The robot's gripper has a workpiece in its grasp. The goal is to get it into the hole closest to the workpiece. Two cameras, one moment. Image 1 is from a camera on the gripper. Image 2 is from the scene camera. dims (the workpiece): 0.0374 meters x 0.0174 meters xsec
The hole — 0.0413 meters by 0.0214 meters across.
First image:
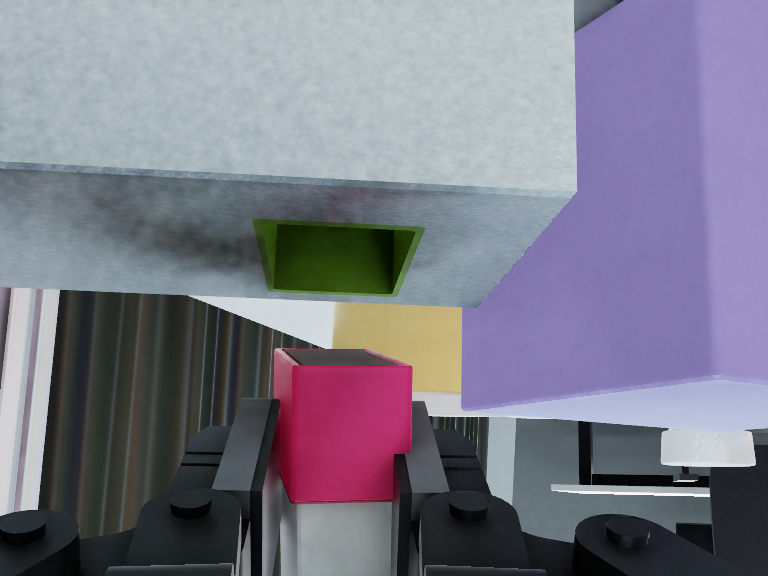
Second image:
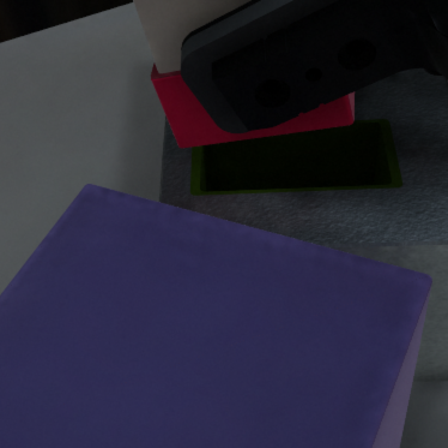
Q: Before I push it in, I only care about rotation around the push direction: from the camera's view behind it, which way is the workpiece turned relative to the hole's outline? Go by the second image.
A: Clockwise
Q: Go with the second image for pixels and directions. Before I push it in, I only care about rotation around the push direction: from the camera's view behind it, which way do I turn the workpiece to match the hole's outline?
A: Counterclockwise
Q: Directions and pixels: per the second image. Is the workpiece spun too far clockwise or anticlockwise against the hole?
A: clockwise
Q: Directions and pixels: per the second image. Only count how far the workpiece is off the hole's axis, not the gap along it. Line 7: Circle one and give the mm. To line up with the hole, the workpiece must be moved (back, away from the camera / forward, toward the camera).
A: Back, away from the camera, 1.0 mm
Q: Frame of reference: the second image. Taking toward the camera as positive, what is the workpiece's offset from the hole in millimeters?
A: 1.0 mm
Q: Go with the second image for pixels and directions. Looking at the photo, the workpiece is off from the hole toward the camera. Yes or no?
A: Yes
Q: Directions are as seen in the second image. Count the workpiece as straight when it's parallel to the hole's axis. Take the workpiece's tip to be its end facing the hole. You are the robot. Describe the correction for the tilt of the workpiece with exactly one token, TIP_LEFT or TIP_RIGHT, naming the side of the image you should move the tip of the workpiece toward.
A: TIP_LEFT
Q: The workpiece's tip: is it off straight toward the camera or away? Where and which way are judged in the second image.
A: Away, by 2.2°.
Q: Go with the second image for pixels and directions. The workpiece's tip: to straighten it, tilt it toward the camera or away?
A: Toward, by 2.2°.
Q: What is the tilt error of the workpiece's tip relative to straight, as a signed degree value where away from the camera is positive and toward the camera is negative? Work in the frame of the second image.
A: +2.2°
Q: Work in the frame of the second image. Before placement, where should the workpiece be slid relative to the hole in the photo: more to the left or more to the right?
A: It should be slid more to the right.
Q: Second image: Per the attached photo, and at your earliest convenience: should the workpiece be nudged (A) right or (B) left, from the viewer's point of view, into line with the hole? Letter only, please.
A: A
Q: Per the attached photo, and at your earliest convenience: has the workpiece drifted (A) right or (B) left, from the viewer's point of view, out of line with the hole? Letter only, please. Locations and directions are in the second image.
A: B
